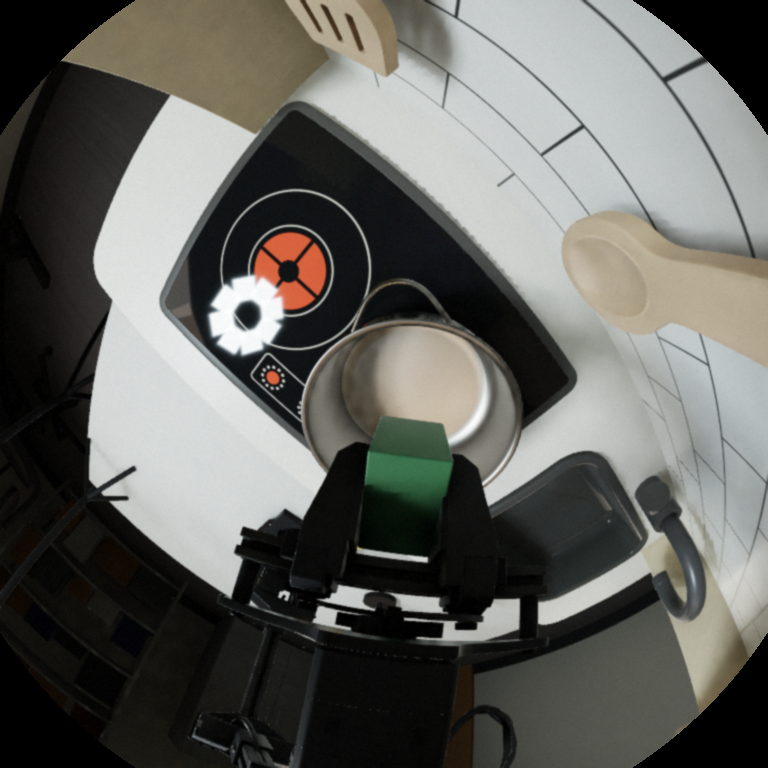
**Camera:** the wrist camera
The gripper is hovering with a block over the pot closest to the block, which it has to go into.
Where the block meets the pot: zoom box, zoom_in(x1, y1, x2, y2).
zoom_in(220, 190, 680, 650)
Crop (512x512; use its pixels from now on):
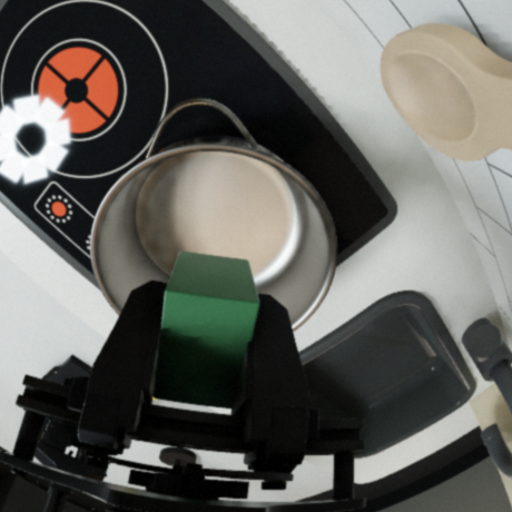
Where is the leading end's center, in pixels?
[207, 302]
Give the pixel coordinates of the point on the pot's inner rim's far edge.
[203, 352]
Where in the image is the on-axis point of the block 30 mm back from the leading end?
[204, 343]
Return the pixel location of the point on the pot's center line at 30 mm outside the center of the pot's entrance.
[208, 310]
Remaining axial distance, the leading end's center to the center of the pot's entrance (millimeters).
35 mm
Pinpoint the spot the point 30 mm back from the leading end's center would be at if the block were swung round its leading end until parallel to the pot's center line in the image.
[201, 361]
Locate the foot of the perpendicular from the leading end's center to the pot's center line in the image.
[207, 318]
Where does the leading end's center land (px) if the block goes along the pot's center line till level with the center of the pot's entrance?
[211, 254]
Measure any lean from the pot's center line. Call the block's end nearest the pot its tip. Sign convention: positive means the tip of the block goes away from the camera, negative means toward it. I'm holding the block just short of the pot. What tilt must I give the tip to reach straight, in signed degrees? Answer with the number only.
-14
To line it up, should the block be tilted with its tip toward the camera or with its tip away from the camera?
Tilt it 14° with its tip toward the camera.
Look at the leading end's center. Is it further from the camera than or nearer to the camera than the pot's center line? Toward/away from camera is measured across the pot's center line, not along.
Nearer
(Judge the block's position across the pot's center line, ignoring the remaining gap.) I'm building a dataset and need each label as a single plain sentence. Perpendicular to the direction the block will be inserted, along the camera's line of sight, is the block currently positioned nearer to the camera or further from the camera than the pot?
It is positioned nearer to the camera.
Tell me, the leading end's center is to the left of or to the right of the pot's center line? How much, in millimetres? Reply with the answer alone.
Left, 1 mm
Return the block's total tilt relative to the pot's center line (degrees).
14 deg
